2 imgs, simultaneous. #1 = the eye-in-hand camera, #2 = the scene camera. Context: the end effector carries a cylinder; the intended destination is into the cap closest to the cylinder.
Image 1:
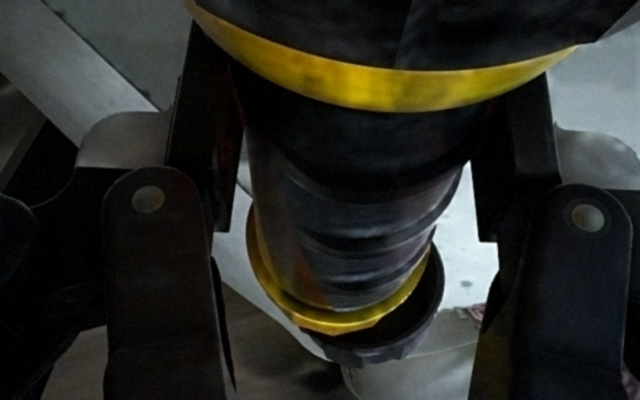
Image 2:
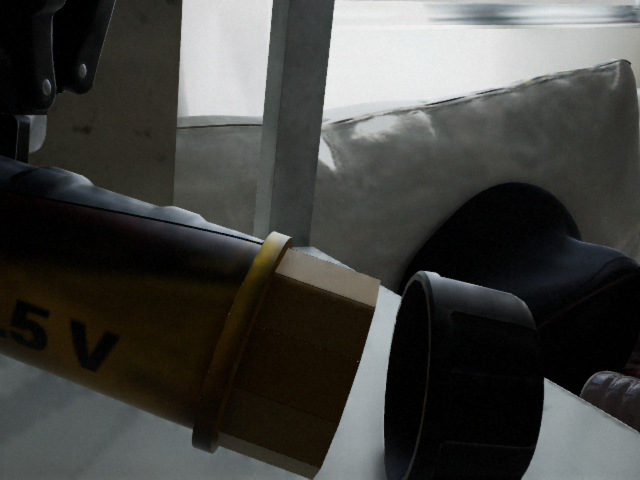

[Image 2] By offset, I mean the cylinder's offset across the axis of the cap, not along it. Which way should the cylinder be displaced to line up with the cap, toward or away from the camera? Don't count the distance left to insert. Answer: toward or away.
away
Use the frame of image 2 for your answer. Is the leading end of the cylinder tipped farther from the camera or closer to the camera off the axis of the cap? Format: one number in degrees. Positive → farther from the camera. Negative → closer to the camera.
-1
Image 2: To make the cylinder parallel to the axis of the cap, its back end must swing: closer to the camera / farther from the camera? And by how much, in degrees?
Closer, 1 degree
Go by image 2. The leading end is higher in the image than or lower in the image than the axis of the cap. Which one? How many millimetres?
Lower, 1.2 mm
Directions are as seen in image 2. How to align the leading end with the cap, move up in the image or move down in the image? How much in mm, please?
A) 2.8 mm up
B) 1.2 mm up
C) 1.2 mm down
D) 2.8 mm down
B
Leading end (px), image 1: (334, 260)
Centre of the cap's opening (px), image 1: (363, 273)
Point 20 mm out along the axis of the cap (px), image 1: (362, 244)
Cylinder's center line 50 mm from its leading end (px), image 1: (343, 197)
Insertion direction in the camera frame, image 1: [0.07, 0.53, 0.84]
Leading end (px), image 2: (346, 374)
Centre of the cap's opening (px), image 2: (403, 377)
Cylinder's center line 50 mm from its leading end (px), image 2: (139, 301)
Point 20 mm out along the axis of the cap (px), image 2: (321, 365)
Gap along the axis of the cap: 14.7 mm
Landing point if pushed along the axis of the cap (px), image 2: (411, 383)
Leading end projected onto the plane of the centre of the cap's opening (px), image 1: (336, 281)
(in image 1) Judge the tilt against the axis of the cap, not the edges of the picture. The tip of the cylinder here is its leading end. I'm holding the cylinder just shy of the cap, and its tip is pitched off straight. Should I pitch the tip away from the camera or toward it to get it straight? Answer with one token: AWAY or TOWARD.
TOWARD
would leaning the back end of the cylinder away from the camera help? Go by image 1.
yes
